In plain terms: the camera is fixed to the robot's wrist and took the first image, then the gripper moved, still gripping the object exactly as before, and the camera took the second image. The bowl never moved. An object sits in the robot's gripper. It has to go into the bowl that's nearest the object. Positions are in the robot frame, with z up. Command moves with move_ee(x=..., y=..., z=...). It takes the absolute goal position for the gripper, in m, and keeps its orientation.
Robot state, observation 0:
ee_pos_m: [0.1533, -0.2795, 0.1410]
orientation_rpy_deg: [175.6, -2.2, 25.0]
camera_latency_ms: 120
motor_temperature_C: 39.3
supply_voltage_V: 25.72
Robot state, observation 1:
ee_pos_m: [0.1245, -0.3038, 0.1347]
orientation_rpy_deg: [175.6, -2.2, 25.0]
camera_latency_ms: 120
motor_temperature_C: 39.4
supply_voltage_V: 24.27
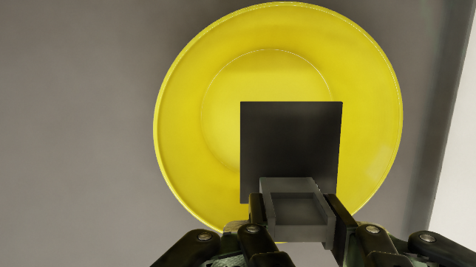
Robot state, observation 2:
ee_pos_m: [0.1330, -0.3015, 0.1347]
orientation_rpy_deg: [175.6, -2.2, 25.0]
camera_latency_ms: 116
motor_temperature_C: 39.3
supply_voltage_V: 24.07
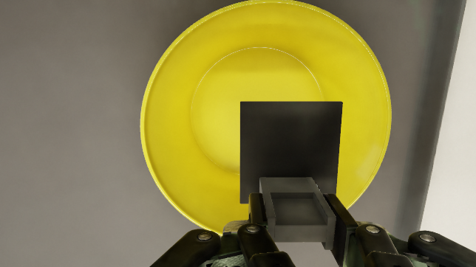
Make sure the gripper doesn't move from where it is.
move_ee(x=0.1330, y=-0.3015, z=0.1347)
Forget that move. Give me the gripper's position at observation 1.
[0.1245, -0.3038, 0.1347]
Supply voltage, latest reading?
24.07 V
